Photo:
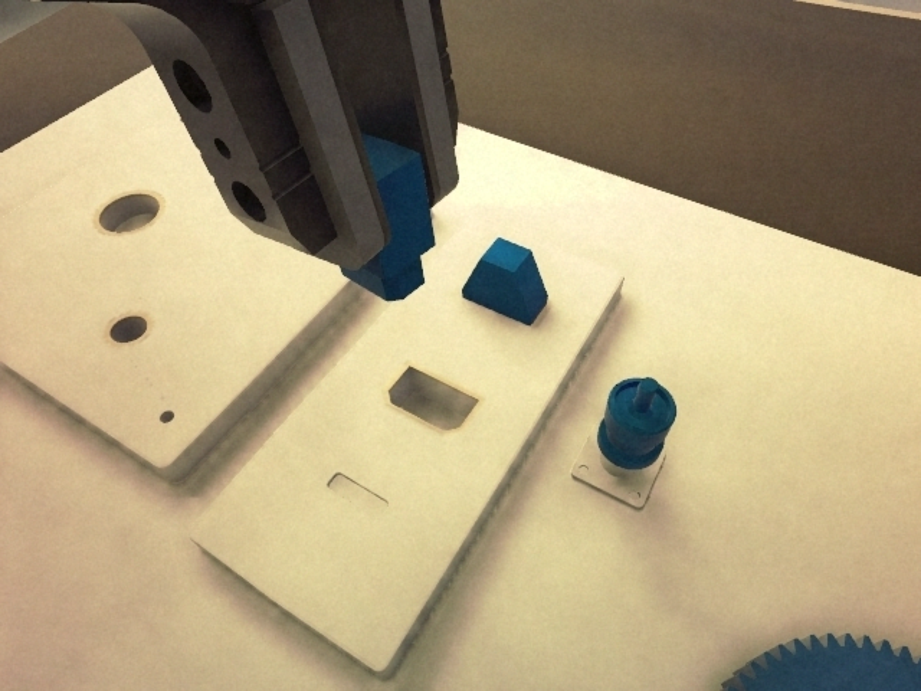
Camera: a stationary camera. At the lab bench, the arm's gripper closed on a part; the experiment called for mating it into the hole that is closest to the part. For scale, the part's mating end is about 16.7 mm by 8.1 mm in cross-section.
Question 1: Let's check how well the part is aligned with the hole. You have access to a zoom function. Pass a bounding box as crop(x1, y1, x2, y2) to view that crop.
crop(240, 190, 540, 490)
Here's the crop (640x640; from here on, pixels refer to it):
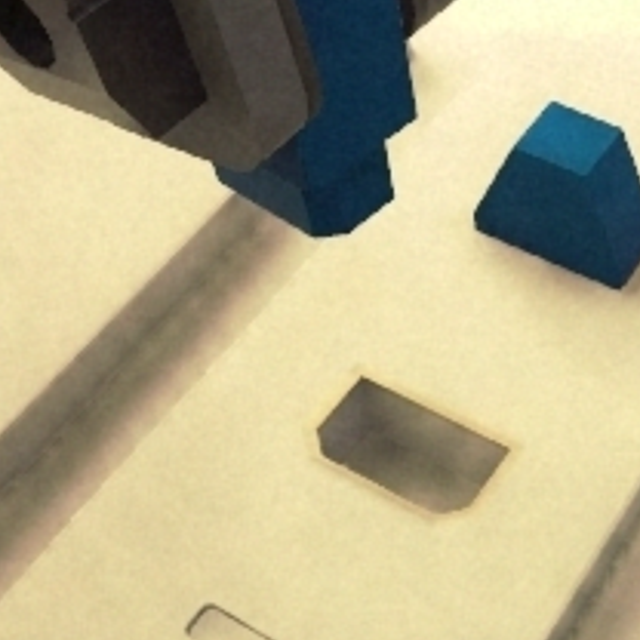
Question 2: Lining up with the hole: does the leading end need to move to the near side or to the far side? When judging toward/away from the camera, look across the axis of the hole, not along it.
Near side
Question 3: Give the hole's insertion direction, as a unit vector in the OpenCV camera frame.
[0.02, 0.61, 0.79]
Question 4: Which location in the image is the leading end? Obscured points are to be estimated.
(298, 185)
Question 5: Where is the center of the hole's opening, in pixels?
(407, 447)
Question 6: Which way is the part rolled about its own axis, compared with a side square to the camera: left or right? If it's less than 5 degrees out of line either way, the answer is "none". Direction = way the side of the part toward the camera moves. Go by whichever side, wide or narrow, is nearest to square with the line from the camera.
Right
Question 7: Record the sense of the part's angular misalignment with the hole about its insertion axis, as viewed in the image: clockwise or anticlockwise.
clockwise
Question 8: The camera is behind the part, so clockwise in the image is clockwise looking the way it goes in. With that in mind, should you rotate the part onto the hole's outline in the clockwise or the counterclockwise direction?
Rotate it in the counterclockwise direction.
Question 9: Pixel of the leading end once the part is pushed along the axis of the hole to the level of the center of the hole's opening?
(344, 435)
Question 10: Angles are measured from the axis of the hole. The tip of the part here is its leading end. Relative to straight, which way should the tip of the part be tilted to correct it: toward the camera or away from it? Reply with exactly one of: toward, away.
away
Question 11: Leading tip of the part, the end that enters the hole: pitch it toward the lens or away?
Away
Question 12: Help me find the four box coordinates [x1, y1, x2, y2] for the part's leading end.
[218, 132, 395, 238]
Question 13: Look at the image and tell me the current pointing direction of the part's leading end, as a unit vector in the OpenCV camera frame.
[0.10, 0.67, 0.73]
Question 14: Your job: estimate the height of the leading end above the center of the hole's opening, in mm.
40.3
